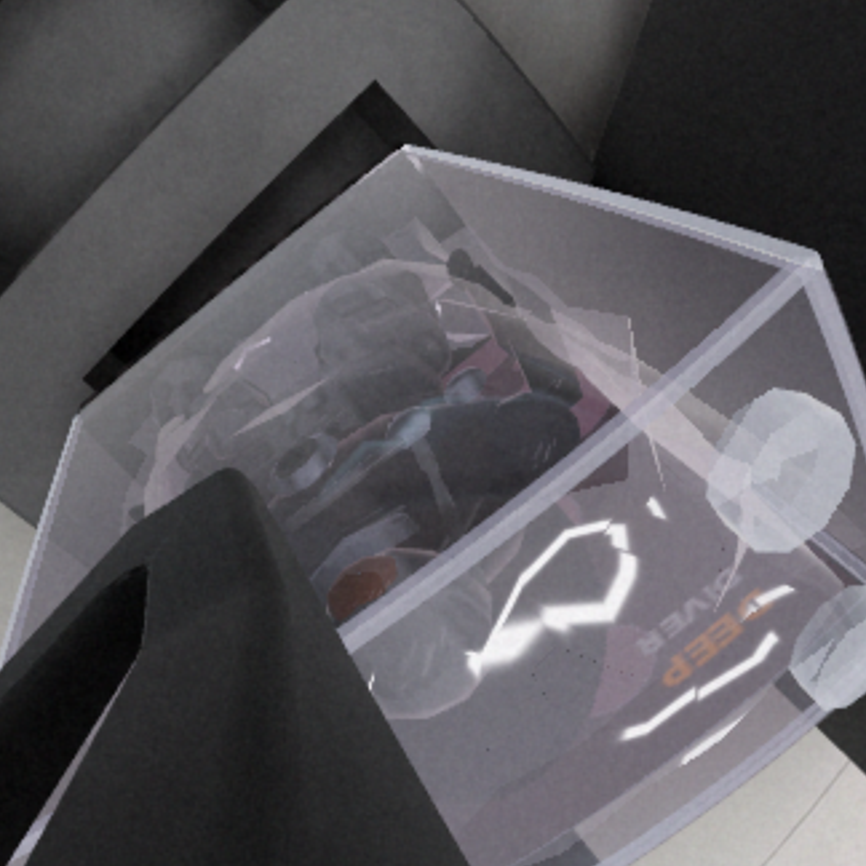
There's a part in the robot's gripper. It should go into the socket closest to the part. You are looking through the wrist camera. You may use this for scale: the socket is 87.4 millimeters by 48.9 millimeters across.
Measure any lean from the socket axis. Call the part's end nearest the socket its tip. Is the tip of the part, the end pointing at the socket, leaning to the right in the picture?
Yes

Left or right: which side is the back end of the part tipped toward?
Left

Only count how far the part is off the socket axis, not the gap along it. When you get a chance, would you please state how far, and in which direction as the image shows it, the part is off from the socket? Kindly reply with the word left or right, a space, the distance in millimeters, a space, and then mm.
left 2.4 mm

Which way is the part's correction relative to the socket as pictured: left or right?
Right

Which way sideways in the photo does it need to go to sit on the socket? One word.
right

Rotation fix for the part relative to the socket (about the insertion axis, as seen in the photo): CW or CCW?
CCW

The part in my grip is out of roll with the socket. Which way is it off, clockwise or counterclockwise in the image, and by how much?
Clockwise, by 6°.

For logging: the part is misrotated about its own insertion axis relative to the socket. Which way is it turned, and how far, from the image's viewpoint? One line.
clockwise 6 degrees

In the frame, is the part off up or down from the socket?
down

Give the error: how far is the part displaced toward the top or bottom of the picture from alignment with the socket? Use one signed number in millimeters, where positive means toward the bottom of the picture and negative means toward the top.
+9.1 mm
